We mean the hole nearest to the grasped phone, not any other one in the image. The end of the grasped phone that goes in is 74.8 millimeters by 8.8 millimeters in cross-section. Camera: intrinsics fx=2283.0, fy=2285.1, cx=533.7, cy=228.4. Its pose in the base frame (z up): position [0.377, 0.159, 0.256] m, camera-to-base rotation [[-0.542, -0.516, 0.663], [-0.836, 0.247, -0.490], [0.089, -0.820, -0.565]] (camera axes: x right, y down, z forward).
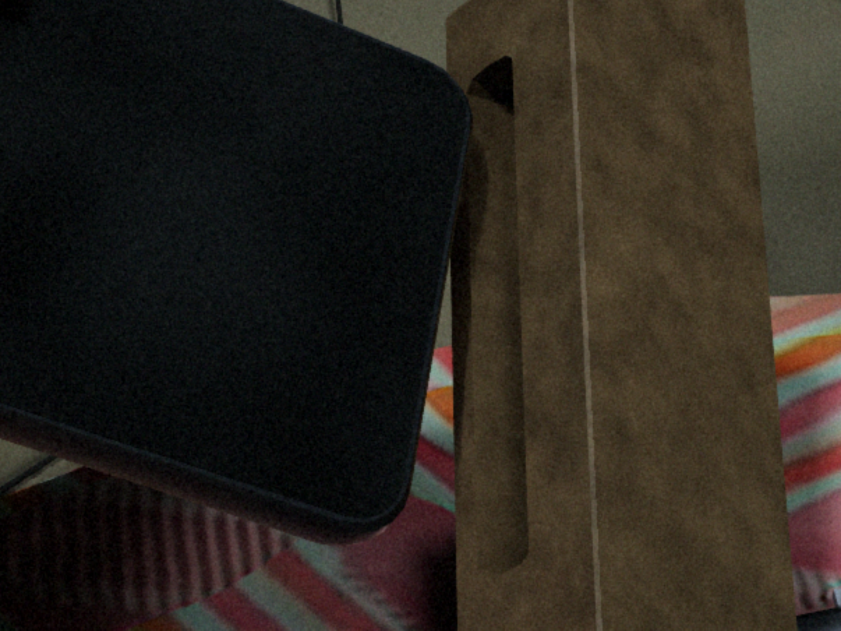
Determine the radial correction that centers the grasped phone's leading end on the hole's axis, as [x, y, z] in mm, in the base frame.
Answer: [0.9, -1.3, 2.3]

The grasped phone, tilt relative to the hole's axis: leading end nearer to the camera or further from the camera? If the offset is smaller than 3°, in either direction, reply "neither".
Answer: Nearer

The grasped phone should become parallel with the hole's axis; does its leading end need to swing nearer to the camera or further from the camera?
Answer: Further

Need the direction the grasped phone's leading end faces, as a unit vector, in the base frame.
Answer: [-0.42, -0.82, -0.40]

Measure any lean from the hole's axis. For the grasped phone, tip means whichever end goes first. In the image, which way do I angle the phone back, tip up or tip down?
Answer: Tip up

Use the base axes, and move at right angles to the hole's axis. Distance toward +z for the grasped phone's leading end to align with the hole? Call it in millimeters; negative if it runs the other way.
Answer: 2.3

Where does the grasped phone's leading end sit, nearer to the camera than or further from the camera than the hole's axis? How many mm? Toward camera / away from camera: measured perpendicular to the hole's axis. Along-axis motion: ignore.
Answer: 0.2 mm further
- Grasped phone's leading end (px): (435, 311)
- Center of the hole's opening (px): (495, 306)
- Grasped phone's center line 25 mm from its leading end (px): (271, 250)
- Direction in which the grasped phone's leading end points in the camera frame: [0.87, 0.34, 0.35]
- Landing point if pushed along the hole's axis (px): (489, 325)
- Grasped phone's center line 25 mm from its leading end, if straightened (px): (280, 272)
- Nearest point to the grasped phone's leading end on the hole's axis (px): (441, 292)
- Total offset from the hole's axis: 2.8 mm
